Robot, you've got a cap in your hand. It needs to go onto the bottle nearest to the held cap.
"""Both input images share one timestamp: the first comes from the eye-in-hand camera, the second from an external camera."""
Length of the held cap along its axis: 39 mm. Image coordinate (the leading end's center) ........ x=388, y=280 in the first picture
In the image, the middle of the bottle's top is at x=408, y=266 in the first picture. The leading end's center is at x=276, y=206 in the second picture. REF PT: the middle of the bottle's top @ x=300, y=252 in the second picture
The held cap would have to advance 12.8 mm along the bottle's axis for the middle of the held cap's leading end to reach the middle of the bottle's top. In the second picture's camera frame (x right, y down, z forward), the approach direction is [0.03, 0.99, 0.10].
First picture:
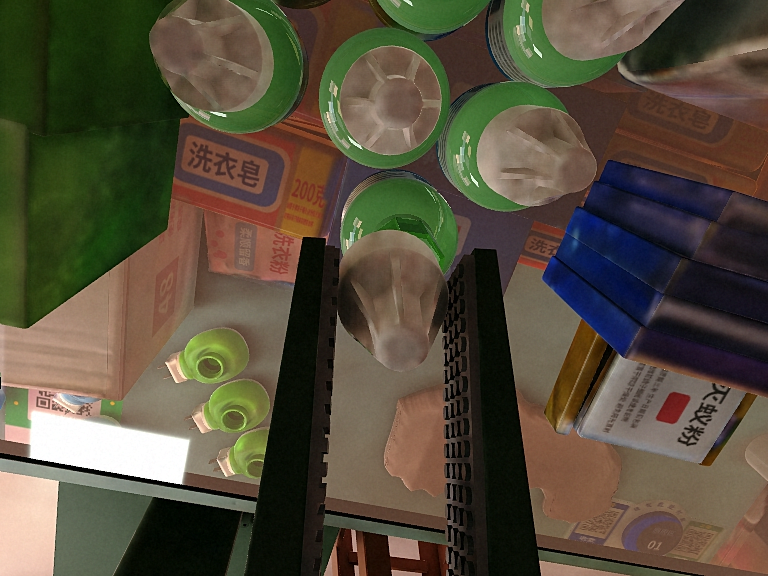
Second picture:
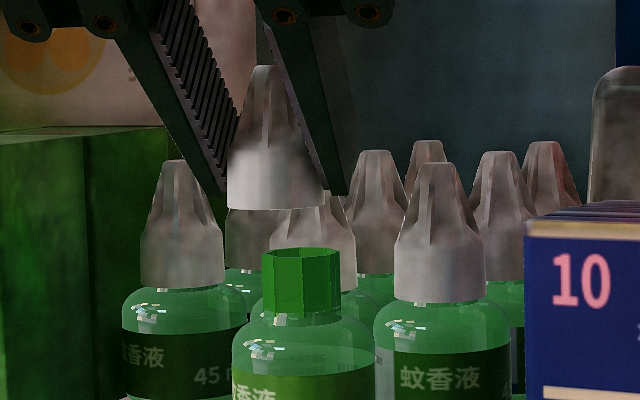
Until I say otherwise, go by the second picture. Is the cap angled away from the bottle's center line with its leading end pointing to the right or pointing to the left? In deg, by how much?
0 degrees
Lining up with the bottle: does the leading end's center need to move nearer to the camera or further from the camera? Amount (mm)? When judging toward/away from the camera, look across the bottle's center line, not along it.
2.1 mm nearer
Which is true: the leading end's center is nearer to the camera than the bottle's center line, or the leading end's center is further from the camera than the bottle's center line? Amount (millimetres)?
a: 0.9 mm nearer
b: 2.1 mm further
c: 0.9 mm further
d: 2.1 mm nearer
b
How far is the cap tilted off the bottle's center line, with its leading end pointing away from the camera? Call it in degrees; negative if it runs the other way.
-2
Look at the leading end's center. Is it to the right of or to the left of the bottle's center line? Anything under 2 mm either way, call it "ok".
left
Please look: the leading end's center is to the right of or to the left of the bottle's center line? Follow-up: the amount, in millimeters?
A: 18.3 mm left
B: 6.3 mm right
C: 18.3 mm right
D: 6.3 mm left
D
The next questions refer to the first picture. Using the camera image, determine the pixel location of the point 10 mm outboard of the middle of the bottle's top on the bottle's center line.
x=412, y=278
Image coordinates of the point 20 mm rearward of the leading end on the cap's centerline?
x=394, y=309
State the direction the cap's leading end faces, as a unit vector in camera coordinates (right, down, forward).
[-0.06, -0.35, 0.94]
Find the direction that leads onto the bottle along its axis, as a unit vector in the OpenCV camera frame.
[-0.06, -0.37, 0.93]
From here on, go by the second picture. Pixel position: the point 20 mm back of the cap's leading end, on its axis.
x=273, y=134
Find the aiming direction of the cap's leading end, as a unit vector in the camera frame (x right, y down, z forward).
[0.03, 1.00, 0.08]
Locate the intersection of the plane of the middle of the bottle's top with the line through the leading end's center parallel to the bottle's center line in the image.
x=277, y=252
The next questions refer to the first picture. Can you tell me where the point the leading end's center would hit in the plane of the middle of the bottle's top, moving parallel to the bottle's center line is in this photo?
x=385, y=264
